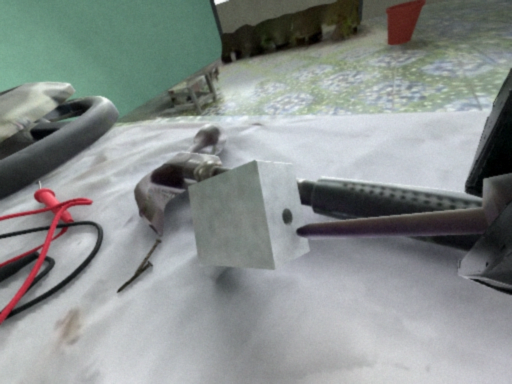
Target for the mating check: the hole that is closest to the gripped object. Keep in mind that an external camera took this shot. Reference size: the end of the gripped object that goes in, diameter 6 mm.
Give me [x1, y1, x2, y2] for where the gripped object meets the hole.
[260, 160, 390, 290]
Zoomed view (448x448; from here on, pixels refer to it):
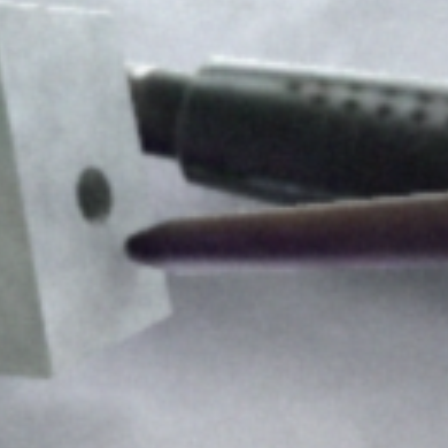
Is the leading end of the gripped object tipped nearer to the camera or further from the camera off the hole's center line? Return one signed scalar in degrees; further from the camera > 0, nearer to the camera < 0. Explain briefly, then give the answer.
Leading end at (132, 248)
20 mm back along its center line: (313, 237)
If it were straight, that would be at (313, 236)
The difference has a component of 0.5 px nearer to the camera
At about 3.91 px/mm, that's 0.5 / 3.91 = 0.1 mm
Its tail end leans asin(0.1 / 20) = 0° that way
=> 0
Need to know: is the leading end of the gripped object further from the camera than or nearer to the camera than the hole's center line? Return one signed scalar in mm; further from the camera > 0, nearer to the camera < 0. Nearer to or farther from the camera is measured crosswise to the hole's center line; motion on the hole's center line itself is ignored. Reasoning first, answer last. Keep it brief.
Leading end at (132, 248), hole at (94, 196)
Gap along the axis ≈ 1.3 mm
Pushed straight in, it lands at (122, 249)
Its miss has a component of 20.9 px further from the camera
Scale that way ≈ 5.05 px/mm
Offset = 20.9 / 5.05 = 4.1 mm
=> 4.1
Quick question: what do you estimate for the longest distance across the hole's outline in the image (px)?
60
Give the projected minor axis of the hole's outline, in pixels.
34
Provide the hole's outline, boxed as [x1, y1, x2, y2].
[76, 166, 112, 226]
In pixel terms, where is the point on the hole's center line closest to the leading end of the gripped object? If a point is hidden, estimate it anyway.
(104, 194)
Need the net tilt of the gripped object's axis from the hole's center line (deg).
0
